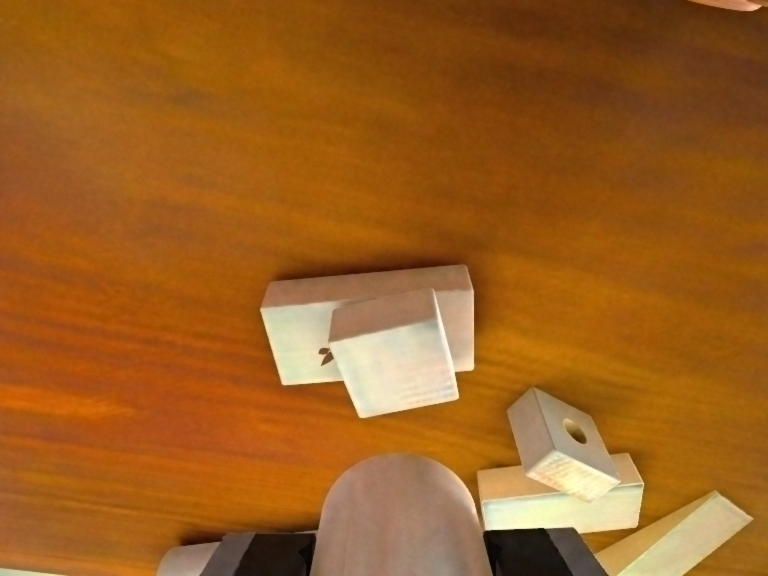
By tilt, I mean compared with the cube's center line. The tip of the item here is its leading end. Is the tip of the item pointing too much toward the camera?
No
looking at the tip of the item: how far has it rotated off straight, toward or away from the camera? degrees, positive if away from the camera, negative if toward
+19°
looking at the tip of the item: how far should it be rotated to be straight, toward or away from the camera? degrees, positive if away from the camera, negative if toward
-19°
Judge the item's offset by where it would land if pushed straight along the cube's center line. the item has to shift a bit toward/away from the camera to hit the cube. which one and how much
away, 5 mm
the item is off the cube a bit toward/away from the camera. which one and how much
toward, 5 mm
